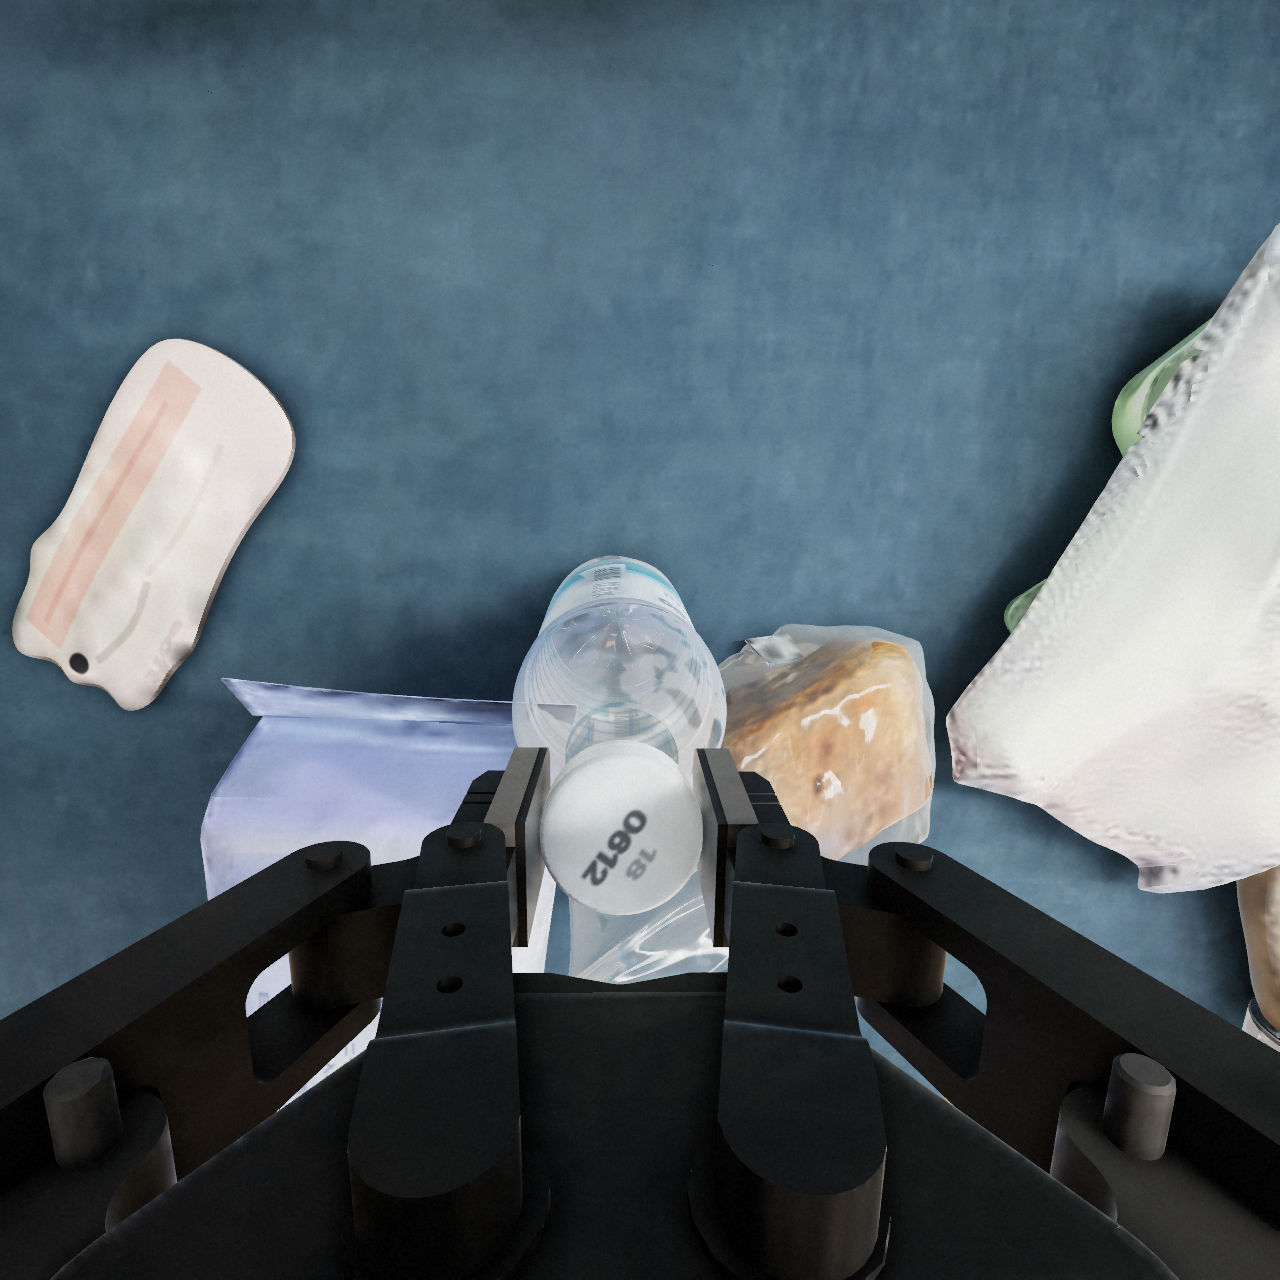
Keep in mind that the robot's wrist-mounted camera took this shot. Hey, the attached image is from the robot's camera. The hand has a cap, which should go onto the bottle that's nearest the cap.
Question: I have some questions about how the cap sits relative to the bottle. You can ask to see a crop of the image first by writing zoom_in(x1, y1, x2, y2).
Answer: zoom_in(540, 670, 820, 950)
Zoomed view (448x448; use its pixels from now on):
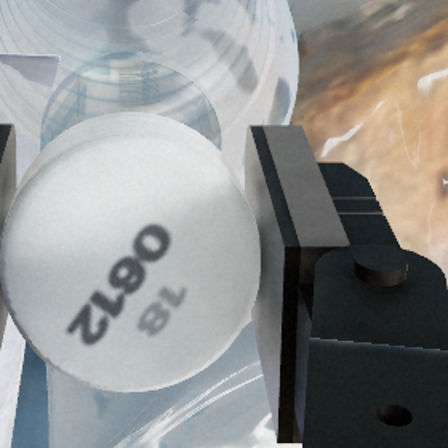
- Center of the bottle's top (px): [132, 184]
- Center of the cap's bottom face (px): [130, 228]
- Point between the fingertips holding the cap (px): [130, 215]
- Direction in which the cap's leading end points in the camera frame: [-0.03, -0.05, 1.00]
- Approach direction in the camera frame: [-0.04, -0.25, 0.97]
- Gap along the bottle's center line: 6 mm
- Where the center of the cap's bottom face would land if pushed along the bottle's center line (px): [129, 207]
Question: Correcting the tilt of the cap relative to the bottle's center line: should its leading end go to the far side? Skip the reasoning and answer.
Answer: No
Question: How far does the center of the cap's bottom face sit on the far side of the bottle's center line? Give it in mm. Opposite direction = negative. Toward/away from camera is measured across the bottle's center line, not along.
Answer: +3
